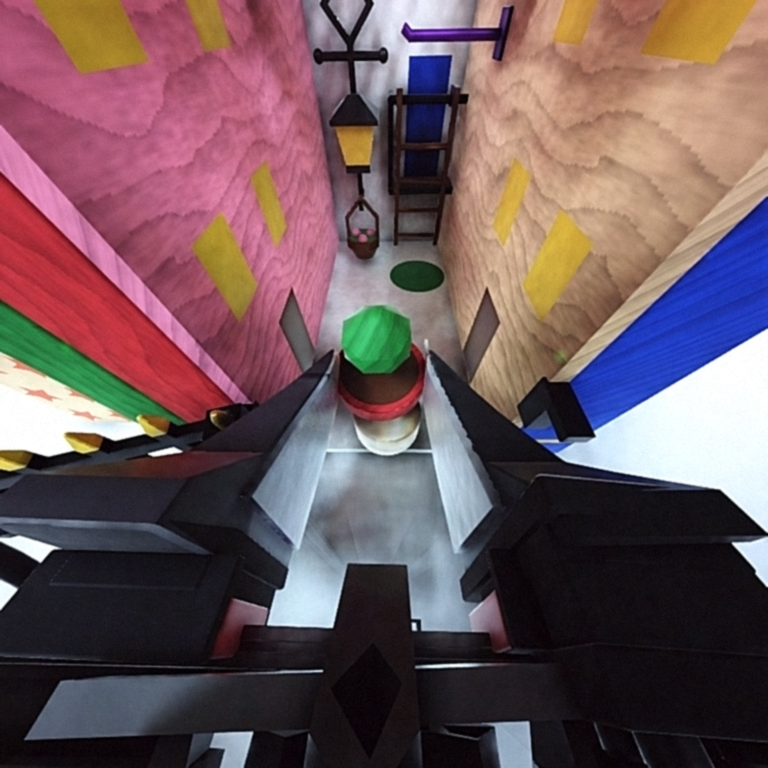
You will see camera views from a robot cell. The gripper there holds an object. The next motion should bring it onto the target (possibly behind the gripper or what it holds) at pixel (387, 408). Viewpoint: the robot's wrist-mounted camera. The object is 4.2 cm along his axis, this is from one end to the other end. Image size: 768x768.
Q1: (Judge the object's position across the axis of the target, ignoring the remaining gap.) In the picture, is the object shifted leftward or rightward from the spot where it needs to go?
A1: It's shifted leftward.

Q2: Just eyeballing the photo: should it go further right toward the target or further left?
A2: It should go further right.

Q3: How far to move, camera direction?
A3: 11.5 mm toward the camera.

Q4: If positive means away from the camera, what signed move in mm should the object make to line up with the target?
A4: -11.5 mm

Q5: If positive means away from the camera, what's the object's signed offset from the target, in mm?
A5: +11.5 mm

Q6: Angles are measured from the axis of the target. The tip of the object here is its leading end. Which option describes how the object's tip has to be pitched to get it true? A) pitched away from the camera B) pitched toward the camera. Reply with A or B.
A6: B

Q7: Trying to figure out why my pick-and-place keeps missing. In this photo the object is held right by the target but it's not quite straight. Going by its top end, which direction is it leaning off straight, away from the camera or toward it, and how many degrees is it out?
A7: Toward the camera, 7°
